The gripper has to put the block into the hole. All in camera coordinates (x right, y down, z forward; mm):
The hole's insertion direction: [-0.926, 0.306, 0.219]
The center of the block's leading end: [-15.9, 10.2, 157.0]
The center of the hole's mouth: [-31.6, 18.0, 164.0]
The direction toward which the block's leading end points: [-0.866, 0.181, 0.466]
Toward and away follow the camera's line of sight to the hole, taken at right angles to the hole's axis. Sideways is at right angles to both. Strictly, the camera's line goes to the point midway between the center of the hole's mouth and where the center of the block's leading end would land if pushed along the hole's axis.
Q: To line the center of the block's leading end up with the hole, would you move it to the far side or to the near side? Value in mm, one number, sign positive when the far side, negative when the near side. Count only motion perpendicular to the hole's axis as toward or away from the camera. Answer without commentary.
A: 3
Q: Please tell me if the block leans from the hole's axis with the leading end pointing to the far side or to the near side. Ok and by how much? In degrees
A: 15° to the far side
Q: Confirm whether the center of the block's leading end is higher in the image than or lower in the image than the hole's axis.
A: Higher
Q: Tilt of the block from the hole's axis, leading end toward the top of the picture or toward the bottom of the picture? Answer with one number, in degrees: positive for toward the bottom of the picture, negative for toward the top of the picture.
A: -6
